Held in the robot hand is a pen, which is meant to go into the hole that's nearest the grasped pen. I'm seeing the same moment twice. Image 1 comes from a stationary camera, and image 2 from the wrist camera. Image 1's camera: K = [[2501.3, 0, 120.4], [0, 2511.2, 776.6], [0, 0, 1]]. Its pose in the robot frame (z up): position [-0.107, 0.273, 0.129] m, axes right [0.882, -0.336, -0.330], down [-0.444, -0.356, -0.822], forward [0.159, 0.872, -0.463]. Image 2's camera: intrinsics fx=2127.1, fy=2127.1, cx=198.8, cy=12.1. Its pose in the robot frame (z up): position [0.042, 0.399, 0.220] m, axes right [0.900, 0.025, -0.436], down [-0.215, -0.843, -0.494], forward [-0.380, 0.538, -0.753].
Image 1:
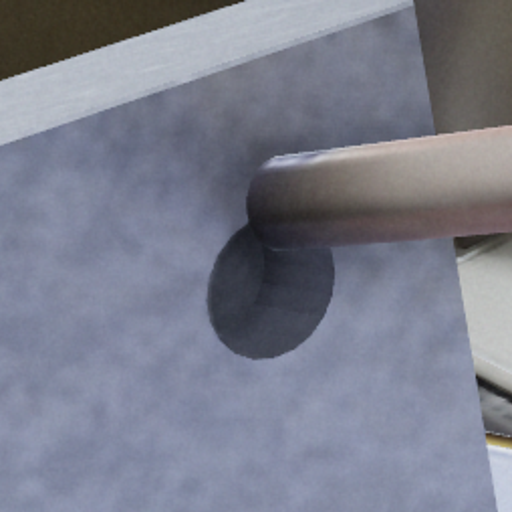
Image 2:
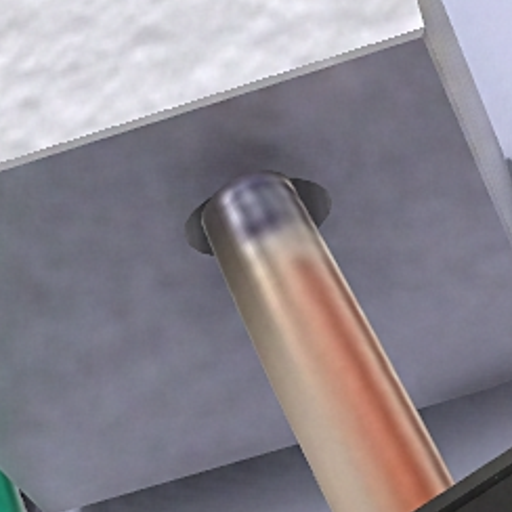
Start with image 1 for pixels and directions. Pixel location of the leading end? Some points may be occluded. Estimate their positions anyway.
[280, 204]
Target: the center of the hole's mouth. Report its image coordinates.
[271, 286]
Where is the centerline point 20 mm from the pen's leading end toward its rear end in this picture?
[442, 185]
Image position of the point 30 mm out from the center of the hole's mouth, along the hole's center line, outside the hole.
[464, 321]
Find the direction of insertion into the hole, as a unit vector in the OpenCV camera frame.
[-0.50, -0.26, 0.82]
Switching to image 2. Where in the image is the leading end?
[246, 204]
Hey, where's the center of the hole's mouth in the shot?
[257, 218]
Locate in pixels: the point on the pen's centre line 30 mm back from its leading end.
[374, 455]
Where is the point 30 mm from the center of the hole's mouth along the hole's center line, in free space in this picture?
[315, 501]
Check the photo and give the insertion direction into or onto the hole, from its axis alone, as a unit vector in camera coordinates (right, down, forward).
[-0.15, -0.78, 0.60]
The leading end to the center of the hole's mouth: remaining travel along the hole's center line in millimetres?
3.1 mm
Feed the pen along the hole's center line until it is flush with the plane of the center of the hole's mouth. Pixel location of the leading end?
[241, 176]
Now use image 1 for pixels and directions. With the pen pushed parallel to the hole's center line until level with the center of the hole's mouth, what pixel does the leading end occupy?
[262, 201]
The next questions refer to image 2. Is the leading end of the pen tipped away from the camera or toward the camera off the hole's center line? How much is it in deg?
away, 7 deg
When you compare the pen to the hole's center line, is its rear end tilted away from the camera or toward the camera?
toward
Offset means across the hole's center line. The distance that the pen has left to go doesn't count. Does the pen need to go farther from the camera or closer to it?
Farther from the camera, by 8.1 mm.
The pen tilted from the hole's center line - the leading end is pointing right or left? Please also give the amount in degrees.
left, 12 deg
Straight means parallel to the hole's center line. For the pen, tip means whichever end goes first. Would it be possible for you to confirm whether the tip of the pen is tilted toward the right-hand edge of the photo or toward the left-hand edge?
It is tilted toward the left-hand edge.
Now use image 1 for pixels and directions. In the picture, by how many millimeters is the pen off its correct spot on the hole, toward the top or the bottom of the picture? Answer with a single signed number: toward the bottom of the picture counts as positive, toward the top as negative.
-7.7 mm
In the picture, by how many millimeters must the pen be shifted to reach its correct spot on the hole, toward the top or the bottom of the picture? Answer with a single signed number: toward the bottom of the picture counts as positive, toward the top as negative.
+7.7 mm
